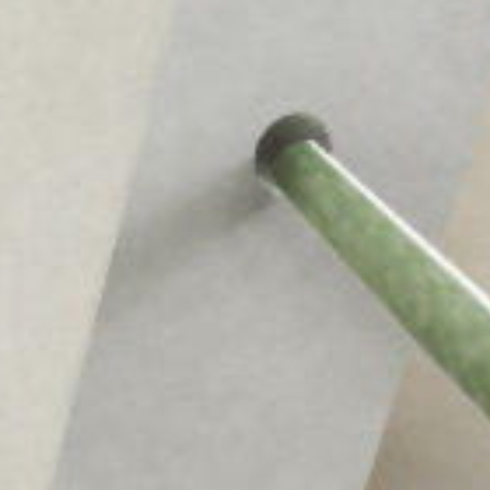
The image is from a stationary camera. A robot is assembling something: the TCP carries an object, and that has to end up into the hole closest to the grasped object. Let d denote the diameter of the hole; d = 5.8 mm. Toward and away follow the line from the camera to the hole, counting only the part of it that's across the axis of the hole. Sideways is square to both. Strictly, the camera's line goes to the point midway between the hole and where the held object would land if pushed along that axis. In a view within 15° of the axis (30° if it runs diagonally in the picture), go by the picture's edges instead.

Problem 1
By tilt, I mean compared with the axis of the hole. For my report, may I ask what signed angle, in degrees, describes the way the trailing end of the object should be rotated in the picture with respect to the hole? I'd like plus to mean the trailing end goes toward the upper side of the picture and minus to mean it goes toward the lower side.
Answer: +7°
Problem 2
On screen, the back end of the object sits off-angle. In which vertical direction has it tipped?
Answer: Down
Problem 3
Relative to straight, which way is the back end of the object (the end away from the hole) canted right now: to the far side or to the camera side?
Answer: Far side
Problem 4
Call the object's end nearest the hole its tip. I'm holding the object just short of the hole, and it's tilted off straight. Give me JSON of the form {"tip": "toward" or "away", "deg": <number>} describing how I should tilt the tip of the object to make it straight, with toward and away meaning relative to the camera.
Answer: {"tip": "away", "deg": 7}
